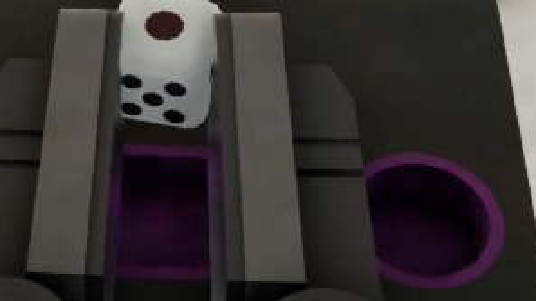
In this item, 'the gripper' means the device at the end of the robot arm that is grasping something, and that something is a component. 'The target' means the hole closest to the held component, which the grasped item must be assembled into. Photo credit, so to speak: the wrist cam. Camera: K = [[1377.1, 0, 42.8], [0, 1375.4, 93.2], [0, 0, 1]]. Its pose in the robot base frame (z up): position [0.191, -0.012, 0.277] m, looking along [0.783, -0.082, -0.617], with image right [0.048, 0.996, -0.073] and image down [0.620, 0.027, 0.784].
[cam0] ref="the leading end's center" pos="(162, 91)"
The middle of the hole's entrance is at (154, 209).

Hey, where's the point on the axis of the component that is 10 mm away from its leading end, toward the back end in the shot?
(164, 33)
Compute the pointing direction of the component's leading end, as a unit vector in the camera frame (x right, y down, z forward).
[0.05, 0.61, 0.79]
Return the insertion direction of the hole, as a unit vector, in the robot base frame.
[1.00, 0.00, 0.00]
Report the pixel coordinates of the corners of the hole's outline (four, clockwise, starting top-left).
(91, 153), (220, 157), (221, 268), (84, 263)
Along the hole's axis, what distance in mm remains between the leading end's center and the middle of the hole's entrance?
15.6 mm
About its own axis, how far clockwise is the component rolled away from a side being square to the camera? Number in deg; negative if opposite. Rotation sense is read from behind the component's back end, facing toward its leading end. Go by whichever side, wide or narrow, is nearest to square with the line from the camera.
10.7
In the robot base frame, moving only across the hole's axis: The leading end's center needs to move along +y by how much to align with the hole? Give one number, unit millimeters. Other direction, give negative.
-0.6
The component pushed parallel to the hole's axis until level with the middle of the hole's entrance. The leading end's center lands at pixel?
(160, 172)
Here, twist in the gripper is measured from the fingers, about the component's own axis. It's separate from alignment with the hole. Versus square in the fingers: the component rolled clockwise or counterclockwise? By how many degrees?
clockwise, 10.8 degrees
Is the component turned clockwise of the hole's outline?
Yes.
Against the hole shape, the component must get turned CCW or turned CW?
CCW
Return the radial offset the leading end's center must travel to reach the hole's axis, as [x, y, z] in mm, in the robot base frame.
[0.0, -0.6, 5.4]
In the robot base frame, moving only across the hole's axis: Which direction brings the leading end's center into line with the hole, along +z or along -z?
+z
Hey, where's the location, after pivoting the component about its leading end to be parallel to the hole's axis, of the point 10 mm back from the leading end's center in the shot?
(164, 32)
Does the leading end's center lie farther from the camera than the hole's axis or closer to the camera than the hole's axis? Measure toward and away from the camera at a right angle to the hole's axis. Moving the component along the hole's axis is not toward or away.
farther
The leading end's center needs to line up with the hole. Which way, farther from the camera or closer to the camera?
closer
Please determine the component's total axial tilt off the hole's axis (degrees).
0.6 degrees
